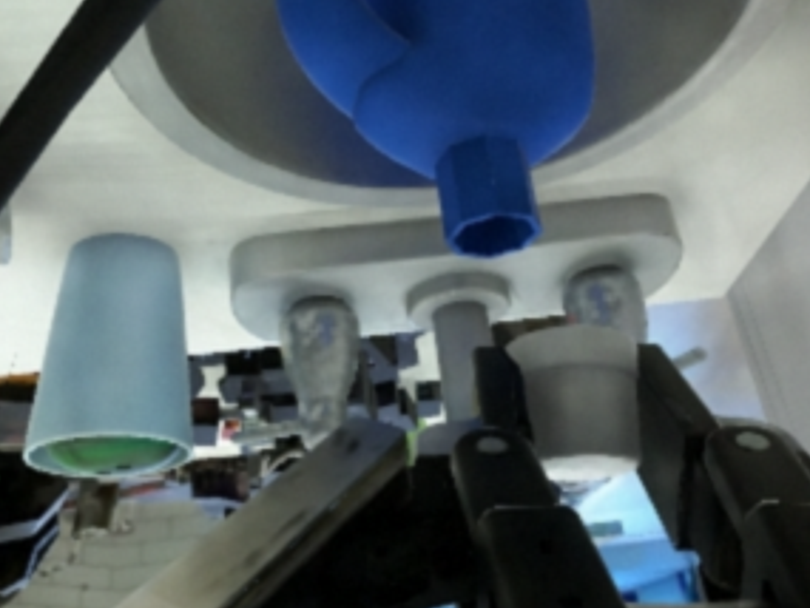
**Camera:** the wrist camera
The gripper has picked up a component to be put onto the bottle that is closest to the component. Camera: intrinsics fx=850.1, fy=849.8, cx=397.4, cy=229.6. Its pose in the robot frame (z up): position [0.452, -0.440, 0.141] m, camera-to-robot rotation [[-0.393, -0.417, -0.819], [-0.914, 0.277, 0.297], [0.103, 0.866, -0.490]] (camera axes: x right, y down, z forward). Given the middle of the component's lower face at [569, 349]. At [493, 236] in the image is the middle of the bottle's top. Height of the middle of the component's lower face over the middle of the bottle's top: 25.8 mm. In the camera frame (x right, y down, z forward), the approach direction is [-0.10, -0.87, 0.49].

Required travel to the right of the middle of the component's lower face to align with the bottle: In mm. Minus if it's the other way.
-10.3

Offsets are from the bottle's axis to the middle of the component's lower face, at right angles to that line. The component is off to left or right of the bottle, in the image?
Right

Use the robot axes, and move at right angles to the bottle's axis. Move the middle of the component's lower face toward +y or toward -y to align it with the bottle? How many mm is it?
9.5 mm +y

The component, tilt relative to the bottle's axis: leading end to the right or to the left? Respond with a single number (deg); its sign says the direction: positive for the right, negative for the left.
6

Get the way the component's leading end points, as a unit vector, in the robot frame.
[-0.03, -0.10, -0.99]

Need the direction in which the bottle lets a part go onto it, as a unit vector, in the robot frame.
[0.00, 0.00, -1.00]

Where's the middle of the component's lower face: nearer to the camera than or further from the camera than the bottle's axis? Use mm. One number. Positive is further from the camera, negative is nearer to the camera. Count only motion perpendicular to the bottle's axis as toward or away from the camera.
3.2

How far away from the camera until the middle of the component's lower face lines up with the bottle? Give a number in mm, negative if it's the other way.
-3.2

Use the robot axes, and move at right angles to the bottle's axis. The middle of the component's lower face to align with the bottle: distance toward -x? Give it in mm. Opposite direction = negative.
-5.0

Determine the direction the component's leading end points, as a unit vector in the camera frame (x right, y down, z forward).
[0.00, -0.87, 0.49]

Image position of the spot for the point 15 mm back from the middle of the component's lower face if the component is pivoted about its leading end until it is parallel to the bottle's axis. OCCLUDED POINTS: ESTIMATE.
[585, 425]

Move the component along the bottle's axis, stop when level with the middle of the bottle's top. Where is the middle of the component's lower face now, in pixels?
[544, 234]

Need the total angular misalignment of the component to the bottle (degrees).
6
